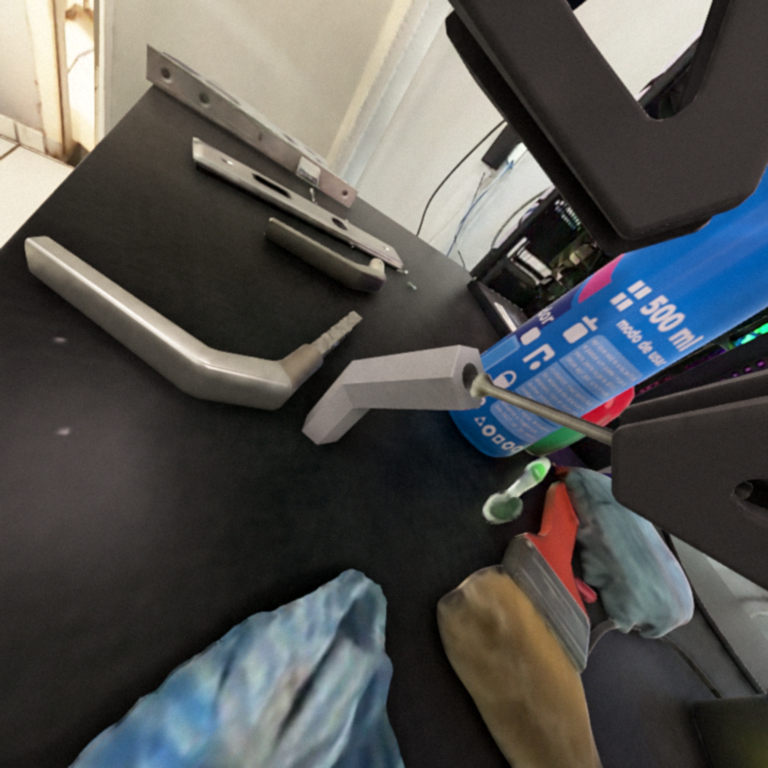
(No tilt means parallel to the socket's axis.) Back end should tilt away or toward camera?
toward
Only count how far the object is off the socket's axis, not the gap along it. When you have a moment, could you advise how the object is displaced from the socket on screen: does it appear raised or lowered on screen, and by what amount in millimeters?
Lowered, 1.8 mm
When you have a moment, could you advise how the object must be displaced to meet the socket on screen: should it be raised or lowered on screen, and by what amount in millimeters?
Raised, 1.8 mm
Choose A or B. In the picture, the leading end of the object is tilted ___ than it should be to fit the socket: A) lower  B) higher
B
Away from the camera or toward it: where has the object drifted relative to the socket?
Toward it
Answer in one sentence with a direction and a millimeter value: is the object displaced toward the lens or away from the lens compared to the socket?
It is displaced 1.0 mm toward the lens.
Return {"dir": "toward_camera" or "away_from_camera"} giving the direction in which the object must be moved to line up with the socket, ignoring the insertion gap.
{"dir": "away_from_camera"}
